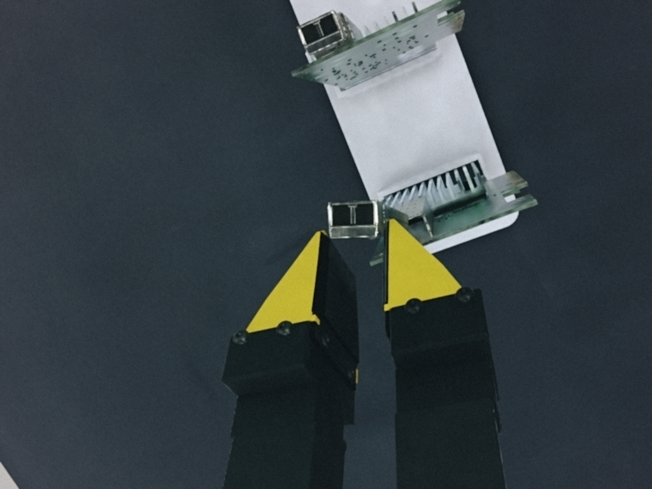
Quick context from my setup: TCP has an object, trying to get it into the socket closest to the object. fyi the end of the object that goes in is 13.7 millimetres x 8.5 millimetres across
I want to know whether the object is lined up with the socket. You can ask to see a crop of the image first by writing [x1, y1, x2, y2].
[320, 160, 460, 300]
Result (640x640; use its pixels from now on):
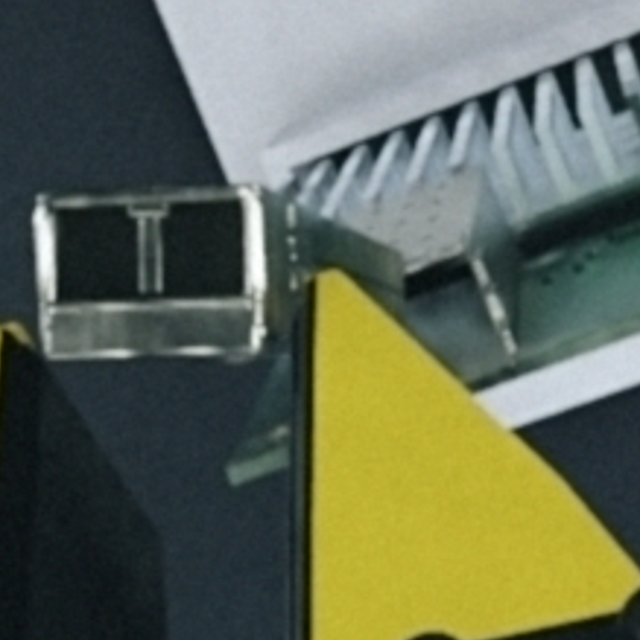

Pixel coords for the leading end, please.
[319, 308]

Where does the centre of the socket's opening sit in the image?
[405, 338]

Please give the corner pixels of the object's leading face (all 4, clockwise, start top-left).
[232, 258], [406, 250], [408, 359], [234, 364]

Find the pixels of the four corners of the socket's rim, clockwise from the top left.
[299, 313], [465, 250], [511, 363], [345, 424]

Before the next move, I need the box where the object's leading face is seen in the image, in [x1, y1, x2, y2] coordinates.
[232, 250, 408, 364]

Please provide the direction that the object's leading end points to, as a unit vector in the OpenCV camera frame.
[0.28, 0.02, 0.96]

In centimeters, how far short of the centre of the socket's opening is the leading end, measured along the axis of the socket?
Can't tell exactly when looking along the axis: probably 0.00 to 1.70 cm. A look from the side would settle it.

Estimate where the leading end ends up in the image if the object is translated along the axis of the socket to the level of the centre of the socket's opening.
[323, 299]

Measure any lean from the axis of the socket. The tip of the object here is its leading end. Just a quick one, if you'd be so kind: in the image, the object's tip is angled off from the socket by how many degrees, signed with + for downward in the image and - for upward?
+13°

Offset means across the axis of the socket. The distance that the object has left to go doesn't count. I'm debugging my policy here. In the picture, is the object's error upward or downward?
Upward

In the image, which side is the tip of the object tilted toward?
Right

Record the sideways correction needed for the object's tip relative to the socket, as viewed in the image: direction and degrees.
Left, 6°

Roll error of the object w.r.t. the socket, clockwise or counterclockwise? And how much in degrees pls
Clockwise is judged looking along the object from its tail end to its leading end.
19° clockwise

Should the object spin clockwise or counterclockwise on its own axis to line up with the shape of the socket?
Counterclockwise

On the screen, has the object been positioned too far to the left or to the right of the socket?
It has been positioned too far to the left.

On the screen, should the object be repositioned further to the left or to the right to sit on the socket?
It should be repositioned further to the right.

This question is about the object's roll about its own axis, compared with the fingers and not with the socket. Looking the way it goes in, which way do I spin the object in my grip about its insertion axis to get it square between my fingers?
Counterclockwise

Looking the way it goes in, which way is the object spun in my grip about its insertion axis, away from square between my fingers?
Clockwise
